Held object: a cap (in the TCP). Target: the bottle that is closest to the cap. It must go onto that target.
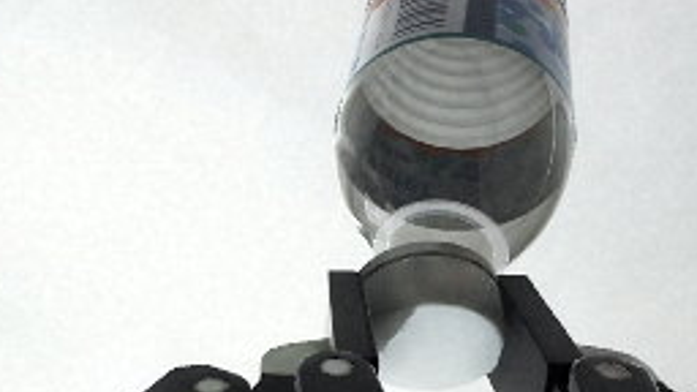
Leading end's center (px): (424, 293)
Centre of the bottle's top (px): (439, 255)
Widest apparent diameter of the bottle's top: 136 px
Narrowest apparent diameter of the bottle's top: 96 px
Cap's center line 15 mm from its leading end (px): (430, 351)
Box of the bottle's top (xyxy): [373, 204, 507, 300]
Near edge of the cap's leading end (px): (430, 240)
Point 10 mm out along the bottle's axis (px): (436, 285)
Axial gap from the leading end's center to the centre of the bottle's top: 2.71 cm
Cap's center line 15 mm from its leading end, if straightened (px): (417, 350)
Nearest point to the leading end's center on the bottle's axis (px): (430, 342)
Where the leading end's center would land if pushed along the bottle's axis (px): (434, 207)
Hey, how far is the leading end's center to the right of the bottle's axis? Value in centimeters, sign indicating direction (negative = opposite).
-0.24
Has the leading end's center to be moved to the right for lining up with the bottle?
Yes
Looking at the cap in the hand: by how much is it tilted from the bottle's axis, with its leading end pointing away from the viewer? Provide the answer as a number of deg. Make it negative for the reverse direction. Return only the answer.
0
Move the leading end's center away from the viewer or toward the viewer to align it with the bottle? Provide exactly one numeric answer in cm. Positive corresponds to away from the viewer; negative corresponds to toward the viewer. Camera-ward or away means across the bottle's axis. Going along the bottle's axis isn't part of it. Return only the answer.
+1.50
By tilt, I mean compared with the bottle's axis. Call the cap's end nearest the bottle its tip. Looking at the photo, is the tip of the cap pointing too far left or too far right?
It's pointing too far left.
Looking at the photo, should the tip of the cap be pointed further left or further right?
It should be pointed further right.
